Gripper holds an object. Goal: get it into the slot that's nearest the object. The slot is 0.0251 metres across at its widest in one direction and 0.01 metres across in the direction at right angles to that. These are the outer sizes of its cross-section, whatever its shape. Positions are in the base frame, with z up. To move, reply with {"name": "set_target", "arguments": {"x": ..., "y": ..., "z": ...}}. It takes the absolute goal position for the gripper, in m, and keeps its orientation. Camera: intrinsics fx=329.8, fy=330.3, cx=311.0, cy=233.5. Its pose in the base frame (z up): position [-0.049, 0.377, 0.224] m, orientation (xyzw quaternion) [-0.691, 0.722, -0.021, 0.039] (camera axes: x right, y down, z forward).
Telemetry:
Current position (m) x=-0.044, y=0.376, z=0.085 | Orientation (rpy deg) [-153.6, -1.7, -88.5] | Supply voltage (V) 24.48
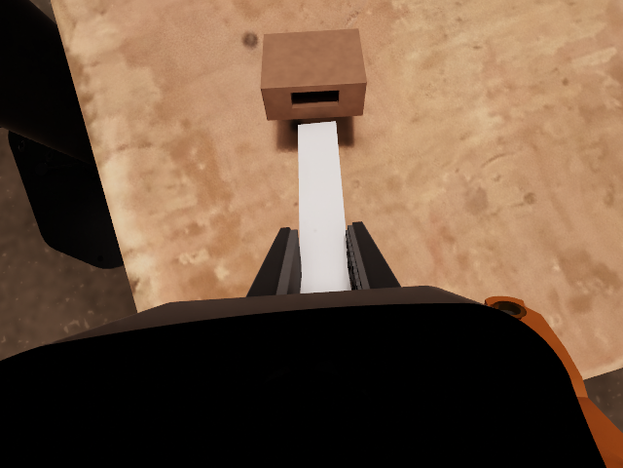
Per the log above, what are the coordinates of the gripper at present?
x=-0.044, y=0.376, z=0.085
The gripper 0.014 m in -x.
{"name": "set_target", "arguments": {"x": -0.058, "y": 0.376, "z": 0.085}}
